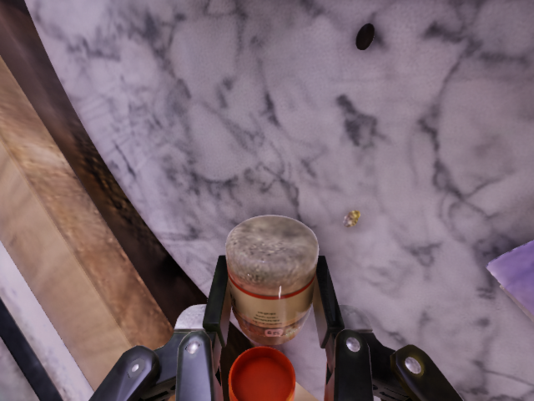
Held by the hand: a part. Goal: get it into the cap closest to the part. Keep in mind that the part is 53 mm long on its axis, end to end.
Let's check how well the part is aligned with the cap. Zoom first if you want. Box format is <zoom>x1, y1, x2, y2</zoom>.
<zoom>140, 151, 390, 401</zoom>
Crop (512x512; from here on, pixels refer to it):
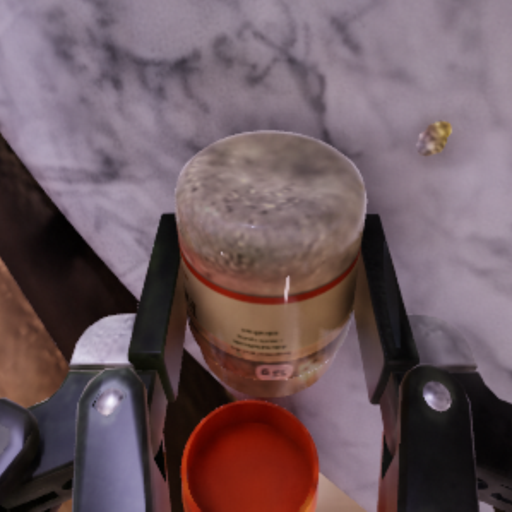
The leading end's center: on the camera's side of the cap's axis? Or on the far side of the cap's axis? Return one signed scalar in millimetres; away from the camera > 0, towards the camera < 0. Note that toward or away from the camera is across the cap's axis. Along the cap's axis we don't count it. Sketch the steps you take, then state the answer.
Leading end at [268, 326], cap at [250, 458]
Gap along the axis ≈ 50.8 mm
Pushed straight in, it lands at [267, 466]
Its miss has a component of 7.8 px towards the camera
Scale that way ≈ 3.27 px/mm
Offset = 7.8 / 3.27 = 2.4 mm
Answer: -2.4
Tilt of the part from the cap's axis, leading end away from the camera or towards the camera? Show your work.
If it were straight, the part would be seen about 50° from end-on
It's seen about 38° from end-on
Its back end leans 50 - 38 = 12° towards the camera, so its leading end points away from the camera
Answer: away
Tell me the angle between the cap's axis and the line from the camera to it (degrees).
38°
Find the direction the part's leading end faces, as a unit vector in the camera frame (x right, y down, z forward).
[0.00, 0.91, 0.42]
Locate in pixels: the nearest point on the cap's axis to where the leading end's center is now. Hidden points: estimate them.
[250, 320]
